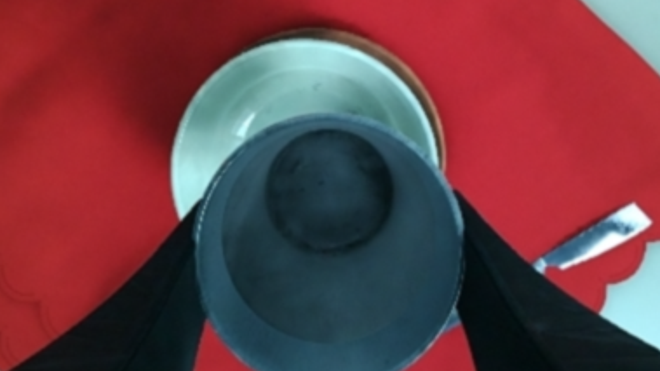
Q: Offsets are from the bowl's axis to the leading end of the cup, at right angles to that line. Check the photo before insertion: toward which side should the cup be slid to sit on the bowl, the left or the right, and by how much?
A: The left, 12 mm

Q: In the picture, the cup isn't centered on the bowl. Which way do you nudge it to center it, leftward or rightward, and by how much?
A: Leftward, 12 mm

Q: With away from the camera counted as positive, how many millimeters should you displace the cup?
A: -5 mm

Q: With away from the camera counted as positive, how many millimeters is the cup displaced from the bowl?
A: 5 mm

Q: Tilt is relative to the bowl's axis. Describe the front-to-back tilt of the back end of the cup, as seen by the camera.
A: Leaning toward the camera

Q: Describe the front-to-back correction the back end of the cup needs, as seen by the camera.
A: Leaning away from the camera
